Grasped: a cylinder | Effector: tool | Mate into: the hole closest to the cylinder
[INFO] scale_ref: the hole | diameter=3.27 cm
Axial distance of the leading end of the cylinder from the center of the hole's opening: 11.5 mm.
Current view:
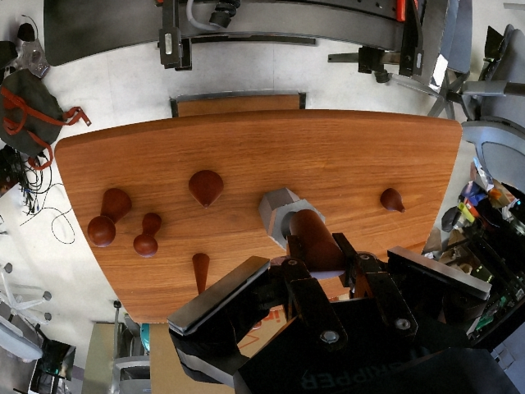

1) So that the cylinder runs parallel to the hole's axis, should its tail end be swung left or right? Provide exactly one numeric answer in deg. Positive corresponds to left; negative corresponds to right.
-3
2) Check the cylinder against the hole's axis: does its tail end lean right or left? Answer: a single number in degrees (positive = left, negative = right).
3
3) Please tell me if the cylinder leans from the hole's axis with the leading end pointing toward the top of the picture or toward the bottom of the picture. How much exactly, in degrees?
22° up
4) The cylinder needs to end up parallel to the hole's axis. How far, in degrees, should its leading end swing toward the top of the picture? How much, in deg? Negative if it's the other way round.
-22
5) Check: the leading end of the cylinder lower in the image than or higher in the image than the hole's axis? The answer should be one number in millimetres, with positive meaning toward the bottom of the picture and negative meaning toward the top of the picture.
-2
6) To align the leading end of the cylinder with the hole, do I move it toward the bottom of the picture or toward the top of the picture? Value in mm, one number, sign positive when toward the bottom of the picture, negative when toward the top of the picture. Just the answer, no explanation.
2
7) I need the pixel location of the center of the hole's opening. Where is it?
(299,227)
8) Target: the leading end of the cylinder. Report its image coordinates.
(305,224)
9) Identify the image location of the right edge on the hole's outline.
(317,226)
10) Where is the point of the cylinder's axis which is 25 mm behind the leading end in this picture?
(310,236)
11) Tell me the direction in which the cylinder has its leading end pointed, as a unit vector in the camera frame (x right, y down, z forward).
[0.01, -0.25, 0.97]
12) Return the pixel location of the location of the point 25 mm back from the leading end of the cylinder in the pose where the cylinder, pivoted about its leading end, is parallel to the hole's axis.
(313,223)
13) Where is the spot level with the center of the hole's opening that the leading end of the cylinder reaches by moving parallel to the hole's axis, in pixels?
(302,224)
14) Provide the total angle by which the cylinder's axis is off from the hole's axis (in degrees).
22
